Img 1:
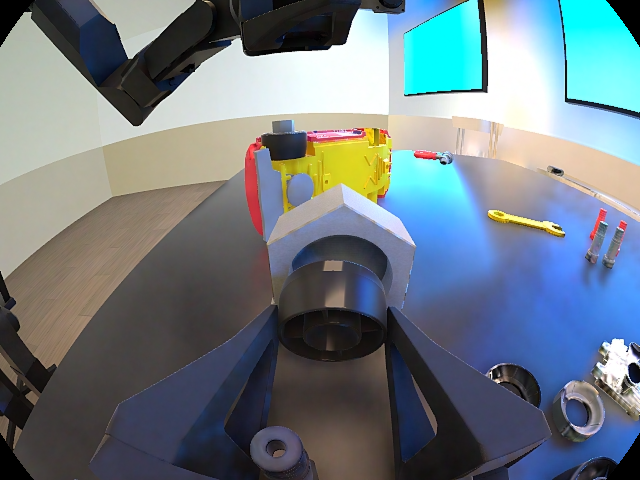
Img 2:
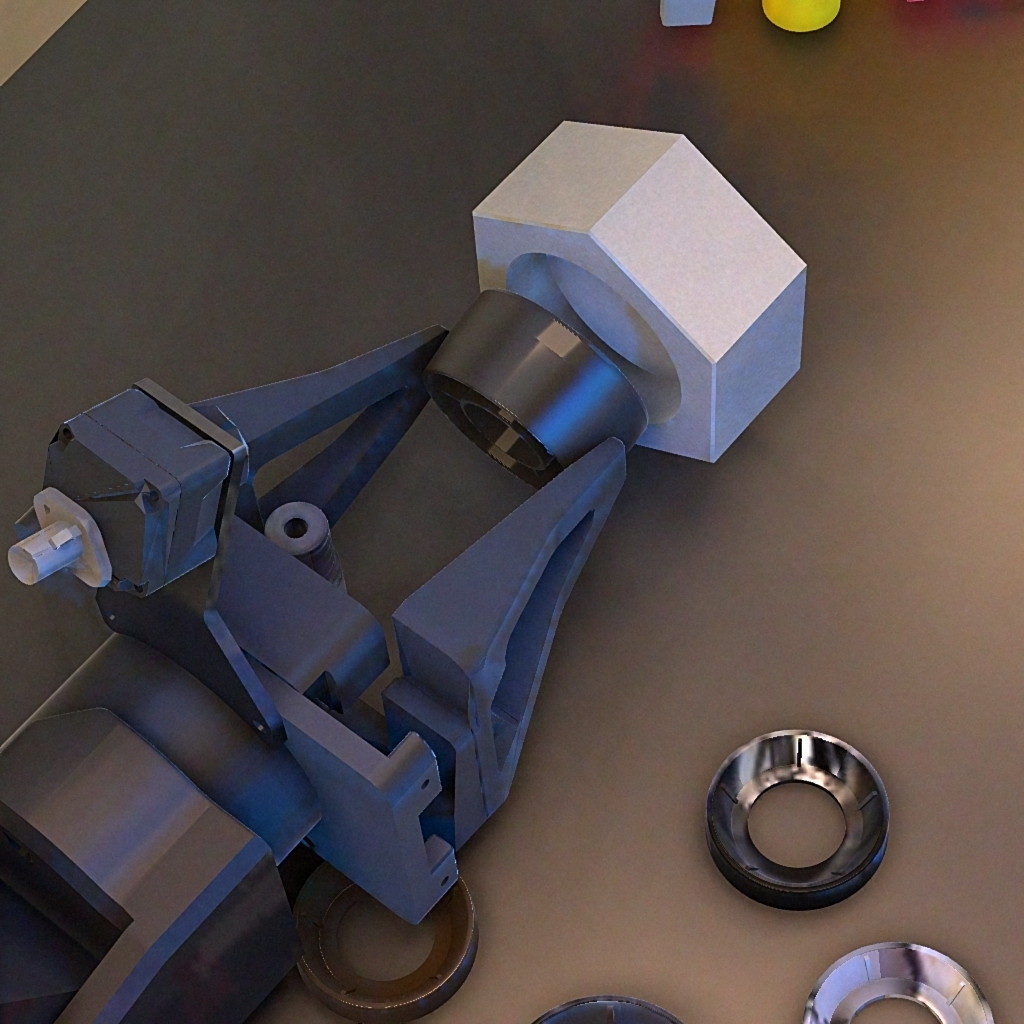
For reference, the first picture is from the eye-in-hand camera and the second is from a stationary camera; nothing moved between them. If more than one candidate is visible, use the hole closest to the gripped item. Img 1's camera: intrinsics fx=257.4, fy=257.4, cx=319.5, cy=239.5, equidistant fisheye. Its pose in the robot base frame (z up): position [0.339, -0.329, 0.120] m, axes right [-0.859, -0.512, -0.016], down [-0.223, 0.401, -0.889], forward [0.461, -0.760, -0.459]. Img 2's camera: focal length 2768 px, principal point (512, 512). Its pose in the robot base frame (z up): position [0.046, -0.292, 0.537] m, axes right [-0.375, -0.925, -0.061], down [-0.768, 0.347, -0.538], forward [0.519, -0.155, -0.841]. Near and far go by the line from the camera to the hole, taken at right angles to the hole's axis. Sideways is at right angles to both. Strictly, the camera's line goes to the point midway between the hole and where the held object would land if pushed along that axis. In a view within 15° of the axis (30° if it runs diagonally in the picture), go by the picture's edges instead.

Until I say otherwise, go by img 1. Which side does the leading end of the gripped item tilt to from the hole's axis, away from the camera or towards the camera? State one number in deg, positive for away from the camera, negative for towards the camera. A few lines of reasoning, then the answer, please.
Leading end at (332, 296)
20 mm back along its center line: (332, 333)
If it were straight, that would be at (332, 328)
The difference has a component of 6.3 px away from the camera
At about 1.65 px/mm, that's 6.3 / 1.65 = 3.8 mm
Its rear end leans asin(3.8 / 20) = 11° that way, so its leading end points towards the camera
Final answer: -11
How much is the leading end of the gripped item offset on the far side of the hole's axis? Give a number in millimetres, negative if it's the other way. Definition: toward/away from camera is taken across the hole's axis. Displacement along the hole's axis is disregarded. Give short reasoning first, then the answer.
Img 1: leading end at (332, 296), hole at (340, 282)
Img 2: leading end at (565, 358), hole at (592, 339)
Let g be the gap along the axis, d the offset away from img 1's camera, and s the offset to the right in img 1
s ≈ -3.8 mm
In img 1 it looks 6.3 mm out along the axis: 0.6 g + 0.8 d + 0.02 s = 6.3
In img 2 it looks 7.0 mm out along the axis: 0.9 g + 0.39 d - 0.21 s = 7.0
Solving: g = 5.1 mm, d = 4.2 mm
Final answer: 4.2
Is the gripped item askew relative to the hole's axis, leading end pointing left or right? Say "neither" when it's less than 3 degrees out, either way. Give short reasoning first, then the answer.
Leading end at (332, 296)
20 mm back along its center line: (332, 333)
If it were straight, that would be at (332, 328)
The difference has a component of 0.9 px left
At about 2.49 px/mm, that's 0.9 / 2.49 = 0.4 mm
Its rear end leans asin(0.4 / 20) = 1° that way, so its leading end points right
Final answer: neither
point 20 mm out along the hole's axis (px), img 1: (342, 311)
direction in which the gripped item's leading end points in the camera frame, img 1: [0.04, -0.62, 0.78]
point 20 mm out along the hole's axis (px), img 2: (534, 400)
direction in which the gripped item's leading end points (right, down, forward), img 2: [0.62, -0.76, 0.21]
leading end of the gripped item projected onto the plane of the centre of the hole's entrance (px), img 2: (580, 343)
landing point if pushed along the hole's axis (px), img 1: (332, 289)
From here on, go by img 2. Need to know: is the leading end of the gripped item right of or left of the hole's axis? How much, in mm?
left, 1.4 mm
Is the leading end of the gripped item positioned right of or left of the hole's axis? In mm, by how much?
left, 1.4 mm
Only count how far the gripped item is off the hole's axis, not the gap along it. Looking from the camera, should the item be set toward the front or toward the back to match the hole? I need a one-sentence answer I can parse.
It should be set toward the front.
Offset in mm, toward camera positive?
-5.4 mm
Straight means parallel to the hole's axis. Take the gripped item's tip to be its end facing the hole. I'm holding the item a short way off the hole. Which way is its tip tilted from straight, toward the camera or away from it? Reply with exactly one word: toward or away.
toward
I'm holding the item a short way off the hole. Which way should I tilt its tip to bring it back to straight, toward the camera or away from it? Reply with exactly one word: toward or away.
away
